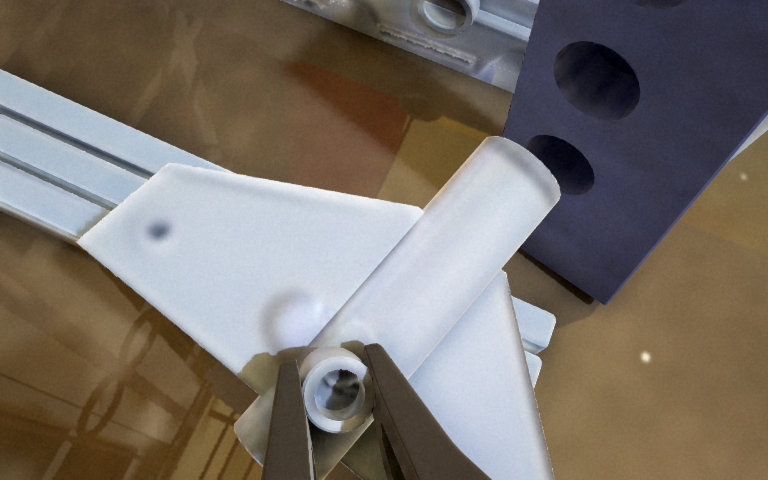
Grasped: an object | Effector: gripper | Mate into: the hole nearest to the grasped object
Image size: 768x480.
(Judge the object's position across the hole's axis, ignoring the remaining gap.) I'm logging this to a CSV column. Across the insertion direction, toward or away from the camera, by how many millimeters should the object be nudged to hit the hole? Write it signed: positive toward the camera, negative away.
1.9
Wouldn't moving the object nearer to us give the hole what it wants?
Yes
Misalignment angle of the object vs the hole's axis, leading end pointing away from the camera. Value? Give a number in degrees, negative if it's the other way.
-12.8
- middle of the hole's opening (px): (595, 82)
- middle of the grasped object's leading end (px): (522, 168)
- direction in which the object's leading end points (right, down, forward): [0.65, -0.74, 0.14]
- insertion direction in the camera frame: [0.63, -0.69, 0.35]
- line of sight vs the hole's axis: 47.4°
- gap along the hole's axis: 32.4 mm
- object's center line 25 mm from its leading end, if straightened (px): (460, 239)
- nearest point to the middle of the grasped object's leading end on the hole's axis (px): (524, 164)
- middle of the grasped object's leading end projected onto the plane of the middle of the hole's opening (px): (592, 87)
